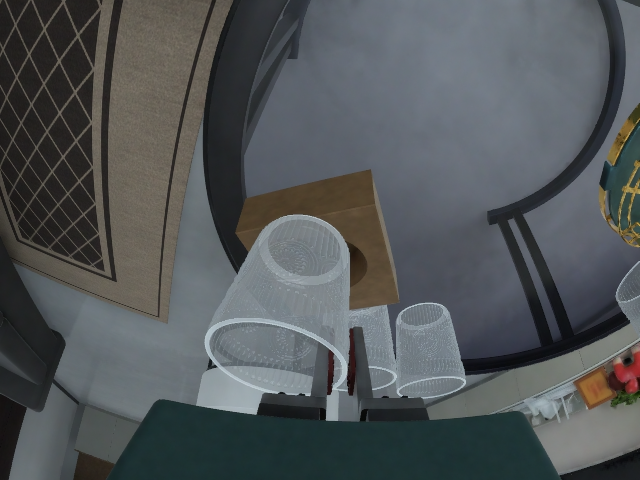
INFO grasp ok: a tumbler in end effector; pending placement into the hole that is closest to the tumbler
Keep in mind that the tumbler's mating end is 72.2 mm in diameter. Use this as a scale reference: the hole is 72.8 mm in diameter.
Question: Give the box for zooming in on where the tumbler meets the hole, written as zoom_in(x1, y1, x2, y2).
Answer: zoom_in(130, 70, 440, 380)
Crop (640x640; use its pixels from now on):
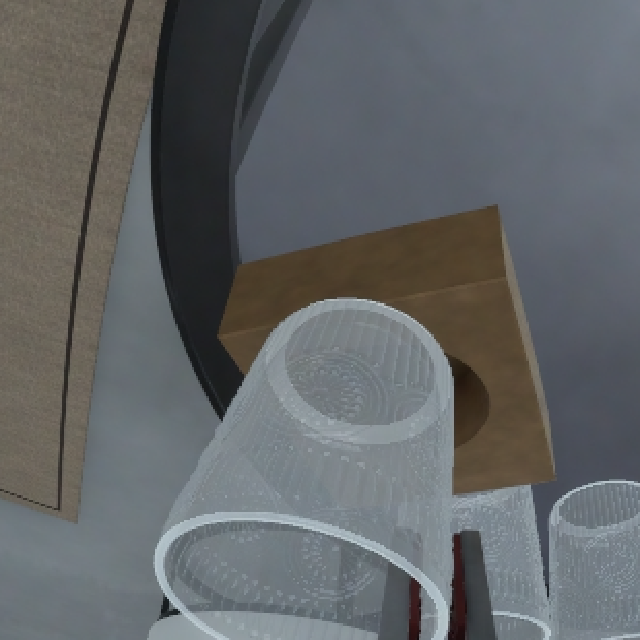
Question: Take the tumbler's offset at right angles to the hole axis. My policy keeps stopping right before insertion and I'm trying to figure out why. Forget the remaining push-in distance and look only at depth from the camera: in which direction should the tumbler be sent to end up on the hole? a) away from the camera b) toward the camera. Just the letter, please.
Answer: a
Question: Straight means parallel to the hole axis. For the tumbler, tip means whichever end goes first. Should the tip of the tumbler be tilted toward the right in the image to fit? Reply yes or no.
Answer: no
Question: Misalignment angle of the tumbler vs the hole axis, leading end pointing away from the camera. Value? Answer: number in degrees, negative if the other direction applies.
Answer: 8
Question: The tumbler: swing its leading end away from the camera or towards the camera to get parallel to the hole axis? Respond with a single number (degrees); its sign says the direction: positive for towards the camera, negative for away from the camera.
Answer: 8
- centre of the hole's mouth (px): (396, 407)
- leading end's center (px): (358, 371)
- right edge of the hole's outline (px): (489, 414)
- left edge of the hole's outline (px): (302, 400)
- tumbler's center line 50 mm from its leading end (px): (331, 476)
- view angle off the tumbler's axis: 41°
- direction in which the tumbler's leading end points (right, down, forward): [0.13, -0.62, 0.78]
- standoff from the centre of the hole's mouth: 5 mm
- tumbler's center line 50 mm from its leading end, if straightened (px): (347, 492)
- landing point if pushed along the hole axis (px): (359, 360)
